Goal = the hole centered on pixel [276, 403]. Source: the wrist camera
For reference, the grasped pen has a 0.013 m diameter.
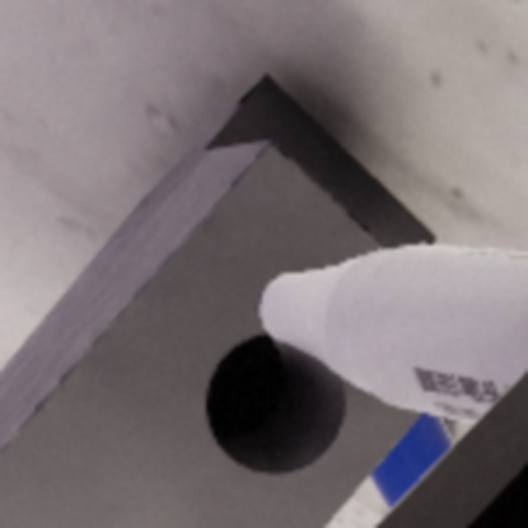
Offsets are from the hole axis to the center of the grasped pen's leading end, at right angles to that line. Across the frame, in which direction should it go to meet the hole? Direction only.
right

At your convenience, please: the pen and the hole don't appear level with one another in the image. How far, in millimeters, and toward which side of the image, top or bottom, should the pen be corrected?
Toward the bottom, 12.5 mm

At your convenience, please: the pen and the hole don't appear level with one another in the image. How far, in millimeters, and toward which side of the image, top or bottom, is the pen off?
Toward the top, 12.5 mm

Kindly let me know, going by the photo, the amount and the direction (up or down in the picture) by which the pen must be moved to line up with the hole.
Down, 12.5 mm

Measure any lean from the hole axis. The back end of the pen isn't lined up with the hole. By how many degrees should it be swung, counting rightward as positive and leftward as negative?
-16°

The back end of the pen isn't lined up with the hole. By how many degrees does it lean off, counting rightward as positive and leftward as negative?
+16°

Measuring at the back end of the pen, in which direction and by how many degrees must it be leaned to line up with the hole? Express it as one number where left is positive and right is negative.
+16°
